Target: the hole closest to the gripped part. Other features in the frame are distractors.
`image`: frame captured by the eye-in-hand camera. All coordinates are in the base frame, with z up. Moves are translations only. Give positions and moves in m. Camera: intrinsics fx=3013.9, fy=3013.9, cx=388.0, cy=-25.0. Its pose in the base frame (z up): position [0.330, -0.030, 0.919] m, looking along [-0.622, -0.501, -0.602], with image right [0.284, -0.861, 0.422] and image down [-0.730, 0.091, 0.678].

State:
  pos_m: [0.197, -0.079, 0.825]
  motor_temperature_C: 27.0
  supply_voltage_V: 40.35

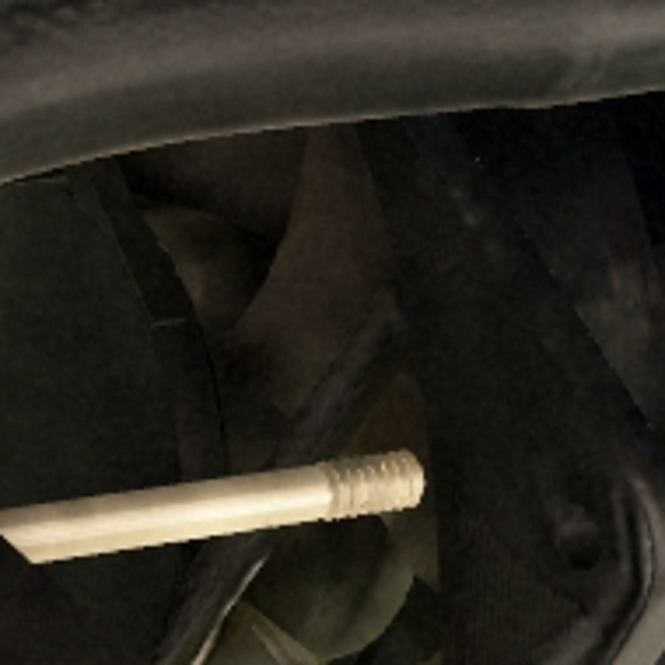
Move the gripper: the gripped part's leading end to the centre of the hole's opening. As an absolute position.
[0.191, -0.092, 0.828]
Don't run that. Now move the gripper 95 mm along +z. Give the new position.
[0.197, -0.079, 0.920]
